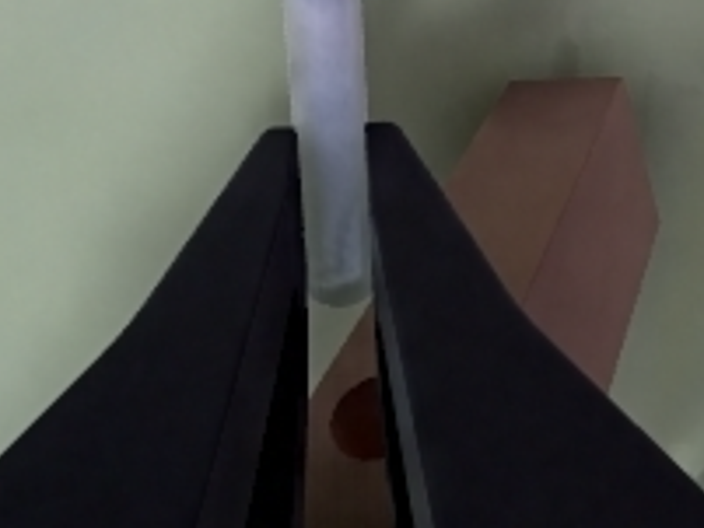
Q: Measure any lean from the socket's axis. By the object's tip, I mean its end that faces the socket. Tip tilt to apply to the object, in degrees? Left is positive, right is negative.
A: -16°

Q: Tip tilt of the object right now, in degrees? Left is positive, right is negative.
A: +16°

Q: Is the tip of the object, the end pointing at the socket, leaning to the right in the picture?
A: No

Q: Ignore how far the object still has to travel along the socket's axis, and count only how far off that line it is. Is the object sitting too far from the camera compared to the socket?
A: Yes

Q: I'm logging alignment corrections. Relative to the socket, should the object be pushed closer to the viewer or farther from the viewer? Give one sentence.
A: It should be pushed closer to the viewer.

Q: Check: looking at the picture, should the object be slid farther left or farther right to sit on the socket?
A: Farther left

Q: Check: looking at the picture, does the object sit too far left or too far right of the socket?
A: Too far right
